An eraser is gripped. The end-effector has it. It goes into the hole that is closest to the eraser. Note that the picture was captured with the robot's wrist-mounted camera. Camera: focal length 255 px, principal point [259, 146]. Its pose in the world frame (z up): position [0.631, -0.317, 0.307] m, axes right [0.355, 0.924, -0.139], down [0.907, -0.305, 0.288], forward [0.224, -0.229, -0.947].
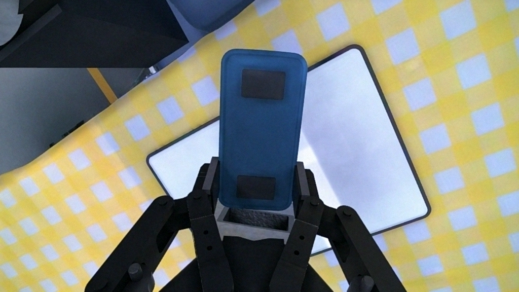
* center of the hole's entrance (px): [256, 218]
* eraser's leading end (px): [254, 203]
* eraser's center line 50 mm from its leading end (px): [258, 142]
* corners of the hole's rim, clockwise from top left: [229, 206], [289, 216], [288, 231], [222, 220]
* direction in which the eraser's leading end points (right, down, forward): [-0.07, 0.96, 0.28]
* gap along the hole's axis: 26 mm
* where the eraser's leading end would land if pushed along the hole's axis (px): [252, 230]
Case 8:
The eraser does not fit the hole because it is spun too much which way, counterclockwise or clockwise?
counterclockwise
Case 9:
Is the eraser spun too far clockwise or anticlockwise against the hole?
anticlockwise
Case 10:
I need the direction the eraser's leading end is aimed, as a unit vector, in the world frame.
[0.91, -0.42, 0.02]
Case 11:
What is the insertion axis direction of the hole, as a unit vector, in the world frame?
[0.90, -0.44, 0.00]
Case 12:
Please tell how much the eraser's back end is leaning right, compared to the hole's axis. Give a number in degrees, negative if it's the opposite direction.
-1
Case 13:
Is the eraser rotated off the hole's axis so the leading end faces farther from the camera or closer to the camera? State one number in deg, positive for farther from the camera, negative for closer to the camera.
-1
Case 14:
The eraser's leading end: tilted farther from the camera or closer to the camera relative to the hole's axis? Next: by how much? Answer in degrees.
closer, 1°
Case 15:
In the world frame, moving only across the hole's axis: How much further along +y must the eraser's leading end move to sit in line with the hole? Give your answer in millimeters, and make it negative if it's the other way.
1
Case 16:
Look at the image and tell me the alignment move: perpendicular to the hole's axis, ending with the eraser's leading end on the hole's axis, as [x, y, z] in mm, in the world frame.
[0.6, 1.2, -18.3]
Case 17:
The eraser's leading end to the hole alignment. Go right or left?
right
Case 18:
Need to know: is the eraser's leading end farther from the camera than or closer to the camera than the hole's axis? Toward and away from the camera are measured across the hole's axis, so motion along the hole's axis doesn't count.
closer
